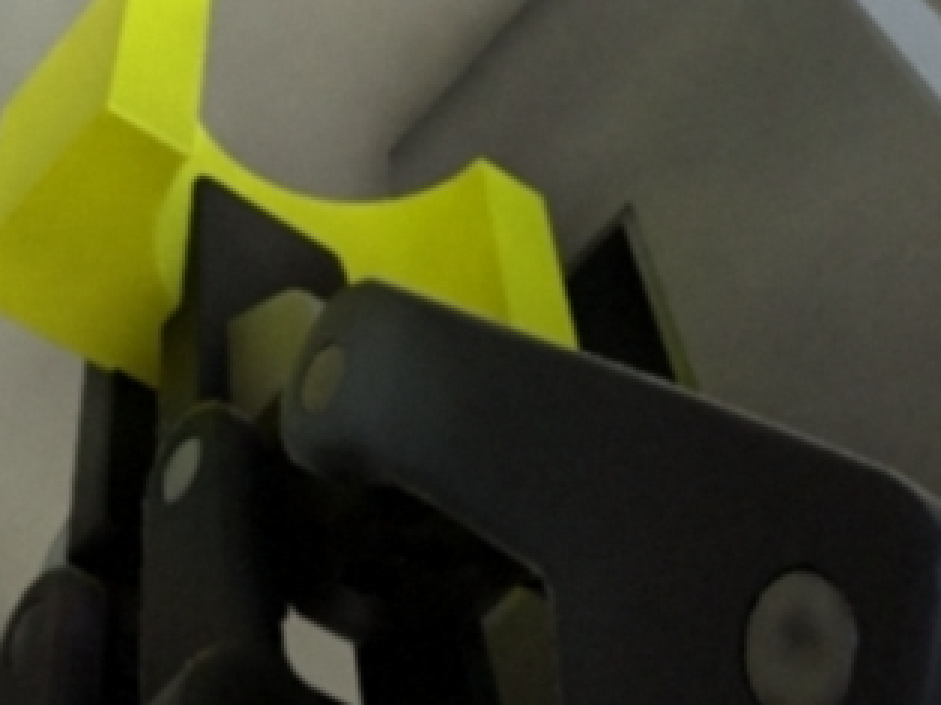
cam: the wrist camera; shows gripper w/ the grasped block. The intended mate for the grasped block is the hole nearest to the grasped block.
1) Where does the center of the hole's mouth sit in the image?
[555, 406]

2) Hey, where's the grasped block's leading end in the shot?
[479, 356]

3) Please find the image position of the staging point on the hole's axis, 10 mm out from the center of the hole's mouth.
[487, 359]

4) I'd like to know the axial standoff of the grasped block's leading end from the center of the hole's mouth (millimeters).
6.7

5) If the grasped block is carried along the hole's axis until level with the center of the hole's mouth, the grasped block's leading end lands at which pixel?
[523, 386]

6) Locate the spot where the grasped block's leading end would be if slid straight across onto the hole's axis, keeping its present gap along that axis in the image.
[510, 375]

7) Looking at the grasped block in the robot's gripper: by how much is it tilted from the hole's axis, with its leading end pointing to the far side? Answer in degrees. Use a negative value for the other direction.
5.0

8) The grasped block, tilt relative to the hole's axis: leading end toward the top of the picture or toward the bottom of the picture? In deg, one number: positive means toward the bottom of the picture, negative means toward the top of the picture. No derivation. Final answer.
-3.7

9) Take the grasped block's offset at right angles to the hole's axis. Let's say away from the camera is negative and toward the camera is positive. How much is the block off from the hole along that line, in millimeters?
-8.0 mm

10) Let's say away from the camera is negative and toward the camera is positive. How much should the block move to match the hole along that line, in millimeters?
+8.0 mm

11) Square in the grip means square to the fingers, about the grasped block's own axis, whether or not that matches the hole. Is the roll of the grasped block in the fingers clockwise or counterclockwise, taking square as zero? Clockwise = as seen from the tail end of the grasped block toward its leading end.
Clockwise

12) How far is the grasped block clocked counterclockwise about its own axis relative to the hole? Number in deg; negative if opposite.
-5.5

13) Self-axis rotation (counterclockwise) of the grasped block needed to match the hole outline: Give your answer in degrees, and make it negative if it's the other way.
5.5
